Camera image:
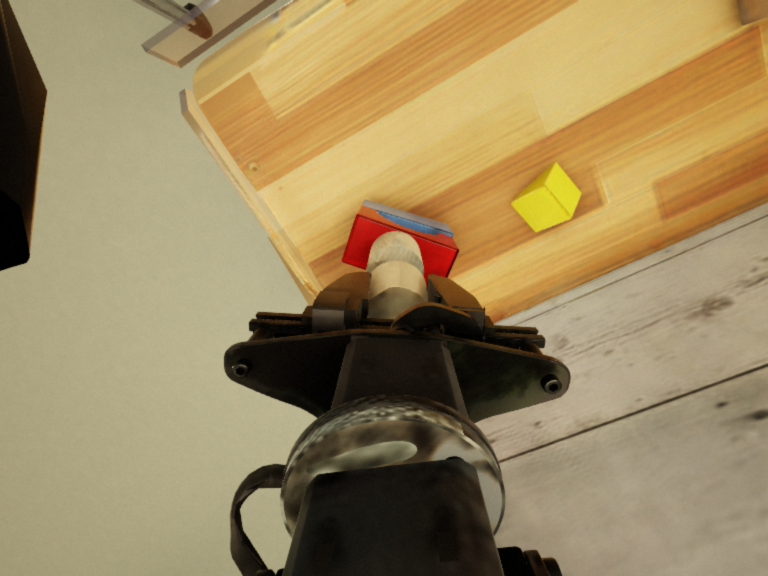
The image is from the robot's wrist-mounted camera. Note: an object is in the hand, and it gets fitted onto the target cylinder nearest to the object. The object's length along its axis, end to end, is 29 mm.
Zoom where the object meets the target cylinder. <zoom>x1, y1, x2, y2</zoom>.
<zoom>310, 210, 440, 340</zoom>
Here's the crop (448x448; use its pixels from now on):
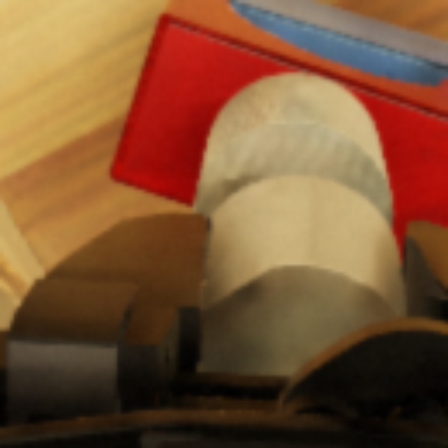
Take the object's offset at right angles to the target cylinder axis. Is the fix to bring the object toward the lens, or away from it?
Toward the lens, 5 mm.
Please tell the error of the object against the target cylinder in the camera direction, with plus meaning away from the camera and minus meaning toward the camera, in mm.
+5 mm
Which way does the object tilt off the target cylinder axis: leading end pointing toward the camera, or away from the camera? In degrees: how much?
toward, 3°
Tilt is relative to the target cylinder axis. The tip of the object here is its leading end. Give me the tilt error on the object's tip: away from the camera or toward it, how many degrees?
Toward the camera, 3°
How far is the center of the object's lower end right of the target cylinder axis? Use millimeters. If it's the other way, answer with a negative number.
0
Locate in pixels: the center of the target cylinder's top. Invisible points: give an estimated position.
[293, 218]
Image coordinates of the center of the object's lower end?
[296, 270]
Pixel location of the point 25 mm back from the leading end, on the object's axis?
[296, 357]
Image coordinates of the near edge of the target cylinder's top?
[292, 120]
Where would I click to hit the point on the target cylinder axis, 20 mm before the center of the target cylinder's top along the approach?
[293, 270]
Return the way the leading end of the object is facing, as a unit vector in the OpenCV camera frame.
[0.03, -0.41, 0.91]
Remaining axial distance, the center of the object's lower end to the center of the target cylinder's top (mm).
7 mm
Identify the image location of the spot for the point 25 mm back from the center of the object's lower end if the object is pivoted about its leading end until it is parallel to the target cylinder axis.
[297, 347]
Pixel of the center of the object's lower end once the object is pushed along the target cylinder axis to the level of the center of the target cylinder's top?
[296, 251]
